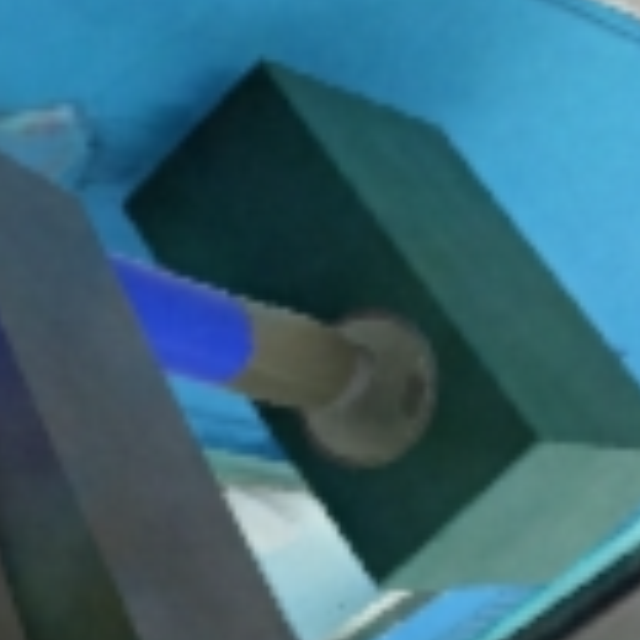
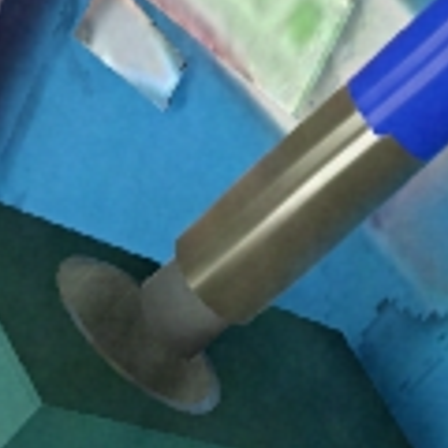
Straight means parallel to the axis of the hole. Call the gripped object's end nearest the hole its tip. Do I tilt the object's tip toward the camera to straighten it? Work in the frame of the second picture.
Yes.

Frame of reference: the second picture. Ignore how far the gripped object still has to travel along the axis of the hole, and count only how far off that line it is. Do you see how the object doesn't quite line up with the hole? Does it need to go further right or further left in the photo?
It needs to go further left.

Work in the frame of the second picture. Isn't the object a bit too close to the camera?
No

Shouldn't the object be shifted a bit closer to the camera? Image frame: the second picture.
Yes

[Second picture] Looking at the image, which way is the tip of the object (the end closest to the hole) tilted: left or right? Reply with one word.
left
